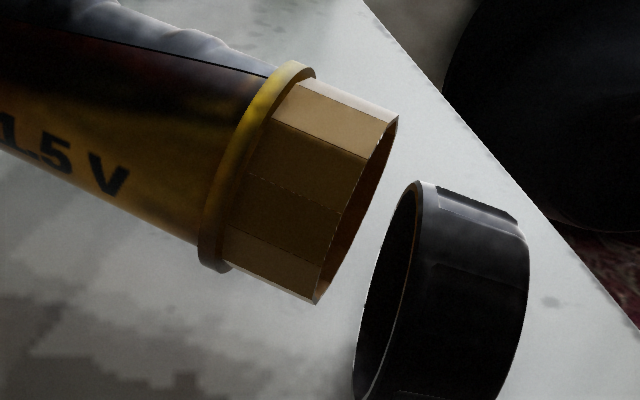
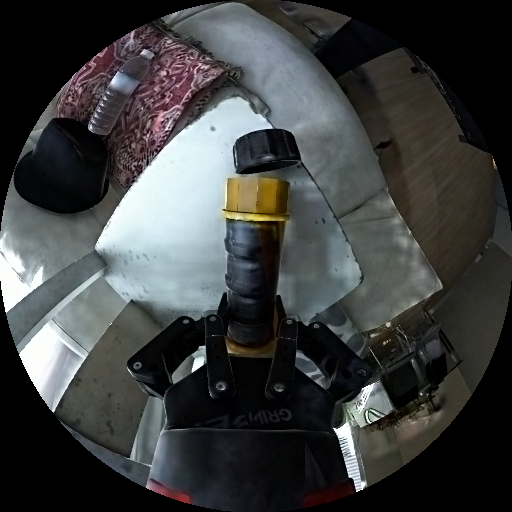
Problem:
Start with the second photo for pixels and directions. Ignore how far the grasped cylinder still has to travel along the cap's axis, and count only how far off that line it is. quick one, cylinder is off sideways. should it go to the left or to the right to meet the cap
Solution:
to the right
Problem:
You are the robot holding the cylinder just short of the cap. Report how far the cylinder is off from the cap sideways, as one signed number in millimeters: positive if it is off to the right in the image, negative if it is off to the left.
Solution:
-10 mm
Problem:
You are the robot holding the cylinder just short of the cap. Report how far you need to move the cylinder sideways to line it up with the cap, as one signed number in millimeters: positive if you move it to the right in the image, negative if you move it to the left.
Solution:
+10 mm
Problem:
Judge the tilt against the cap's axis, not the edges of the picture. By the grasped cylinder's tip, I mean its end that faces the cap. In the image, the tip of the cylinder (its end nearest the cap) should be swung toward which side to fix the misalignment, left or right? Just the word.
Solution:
left
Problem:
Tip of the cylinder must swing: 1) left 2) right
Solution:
1
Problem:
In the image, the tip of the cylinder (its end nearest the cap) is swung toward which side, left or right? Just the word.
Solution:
right
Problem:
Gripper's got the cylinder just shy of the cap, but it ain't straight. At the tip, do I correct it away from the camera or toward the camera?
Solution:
Toward
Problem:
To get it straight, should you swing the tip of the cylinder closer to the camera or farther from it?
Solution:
closer
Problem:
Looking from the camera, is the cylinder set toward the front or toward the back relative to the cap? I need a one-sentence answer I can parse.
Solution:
It is set toward the front.
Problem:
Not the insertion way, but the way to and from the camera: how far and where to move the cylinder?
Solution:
13 mm farther from the camera
